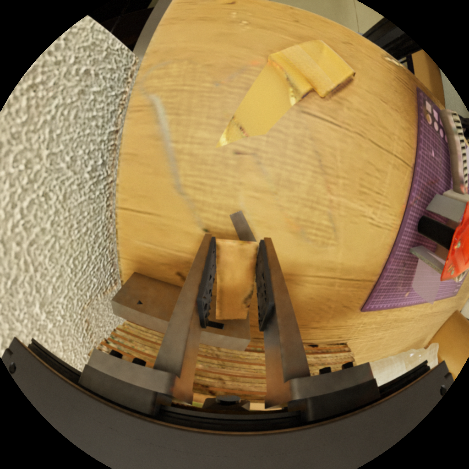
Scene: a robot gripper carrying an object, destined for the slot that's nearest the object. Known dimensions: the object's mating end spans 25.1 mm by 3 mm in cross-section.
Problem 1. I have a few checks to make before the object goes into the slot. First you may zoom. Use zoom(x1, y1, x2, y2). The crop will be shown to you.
zoom(140, 240, 280, 380)
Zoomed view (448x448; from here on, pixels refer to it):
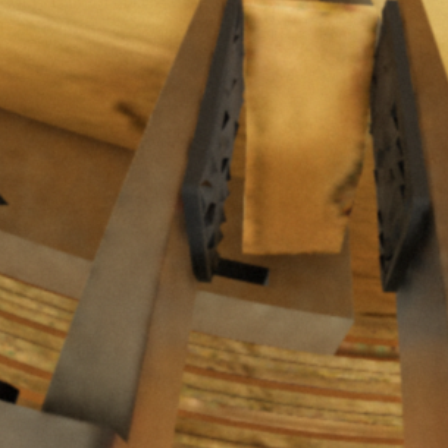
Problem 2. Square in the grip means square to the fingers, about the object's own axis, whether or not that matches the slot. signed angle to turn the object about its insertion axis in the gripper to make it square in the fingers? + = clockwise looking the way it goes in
+7°
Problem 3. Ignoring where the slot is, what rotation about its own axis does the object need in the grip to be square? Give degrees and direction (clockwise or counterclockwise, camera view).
7° clockwise
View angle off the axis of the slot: 40°
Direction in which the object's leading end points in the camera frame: [-0.07, 0.86, 0.50]
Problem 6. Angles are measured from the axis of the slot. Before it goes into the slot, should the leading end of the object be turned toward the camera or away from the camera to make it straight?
toward
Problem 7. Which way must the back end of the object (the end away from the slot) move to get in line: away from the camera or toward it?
Away from the camera
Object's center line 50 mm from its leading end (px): (305, 111)
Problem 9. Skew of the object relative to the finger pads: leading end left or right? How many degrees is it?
Left, 1°
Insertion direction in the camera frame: [-0.27, 0.90, 0.35]
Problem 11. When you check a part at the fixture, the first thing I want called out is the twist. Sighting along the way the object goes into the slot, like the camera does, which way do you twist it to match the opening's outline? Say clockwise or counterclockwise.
clockwise
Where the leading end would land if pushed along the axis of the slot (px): (279, 279)
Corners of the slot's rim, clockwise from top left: (166, 244), (269, 268), (268, 286), (161, 261)
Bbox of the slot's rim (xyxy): [161, 244, 269, 286]
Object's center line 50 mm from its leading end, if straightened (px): (353, 94)
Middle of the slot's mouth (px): (216, 266)
